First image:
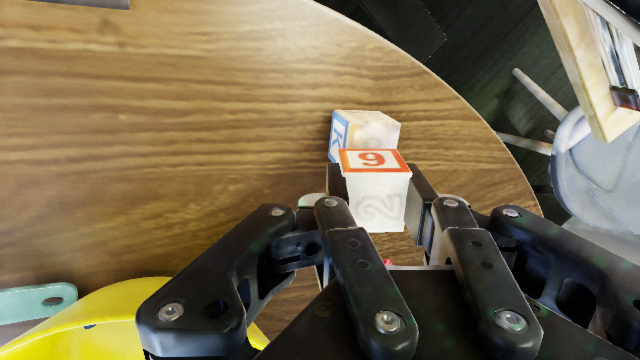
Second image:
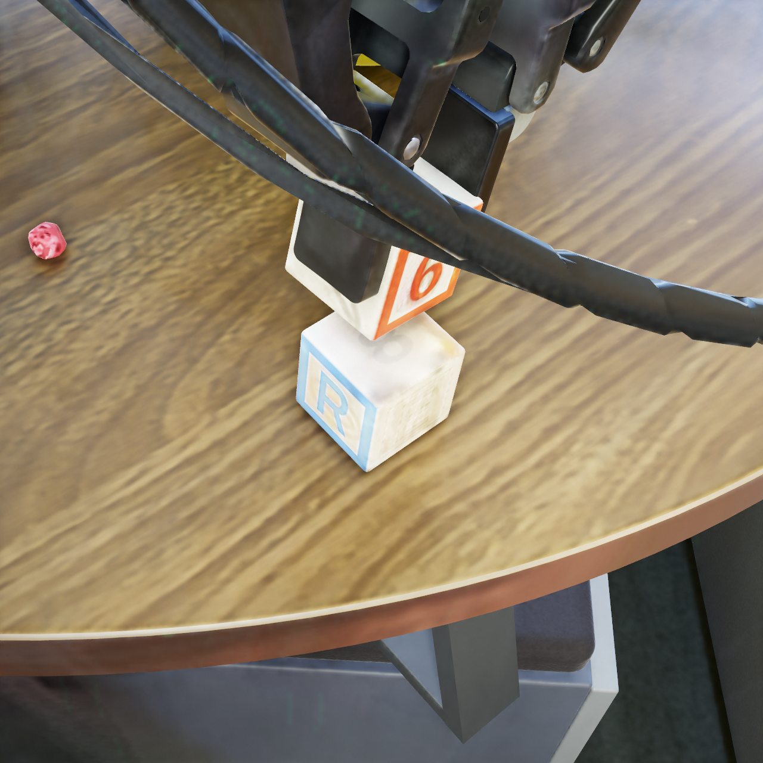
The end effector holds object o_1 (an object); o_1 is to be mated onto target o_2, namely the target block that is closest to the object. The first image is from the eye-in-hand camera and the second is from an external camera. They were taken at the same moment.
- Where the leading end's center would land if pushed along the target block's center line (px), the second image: (366, 301)
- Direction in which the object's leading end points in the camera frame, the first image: [-0.03, -0.43, 0.90]
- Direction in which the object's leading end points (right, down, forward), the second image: [-0.21, 0.70, 0.69]
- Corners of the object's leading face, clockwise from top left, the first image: (336, 147), (396, 147), (389, 202), (333, 201)
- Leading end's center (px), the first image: (364, 175)
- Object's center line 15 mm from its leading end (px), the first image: (368, 189)

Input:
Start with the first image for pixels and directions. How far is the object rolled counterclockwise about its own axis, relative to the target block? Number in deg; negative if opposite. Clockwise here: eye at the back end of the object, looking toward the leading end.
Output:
3.5

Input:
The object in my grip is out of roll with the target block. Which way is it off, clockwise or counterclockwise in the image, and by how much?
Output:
Counterclockwise, by 3.5°.
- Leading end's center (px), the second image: (368, 283)
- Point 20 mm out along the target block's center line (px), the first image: (386, 164)

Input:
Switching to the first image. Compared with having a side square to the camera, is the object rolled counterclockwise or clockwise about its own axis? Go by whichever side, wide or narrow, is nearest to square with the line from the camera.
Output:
Clockwise

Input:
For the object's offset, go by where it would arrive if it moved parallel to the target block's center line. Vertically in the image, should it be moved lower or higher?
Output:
Higher

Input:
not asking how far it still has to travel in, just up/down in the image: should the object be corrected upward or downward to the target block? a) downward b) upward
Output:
b
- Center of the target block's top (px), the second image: (383, 339)
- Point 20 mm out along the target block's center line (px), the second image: (391, 284)

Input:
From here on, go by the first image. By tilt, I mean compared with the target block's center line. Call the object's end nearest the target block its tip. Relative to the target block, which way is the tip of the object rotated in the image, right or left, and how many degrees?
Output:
Right, 11.3 degrees

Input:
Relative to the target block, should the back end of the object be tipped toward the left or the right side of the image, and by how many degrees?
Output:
Toward the right side, 11.3 degrees
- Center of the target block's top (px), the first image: (371, 149)
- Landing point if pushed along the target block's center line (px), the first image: (360, 170)
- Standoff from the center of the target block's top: 6 mm
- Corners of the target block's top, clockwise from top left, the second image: (298, 330), (389, 276), (468, 348), (378, 409)
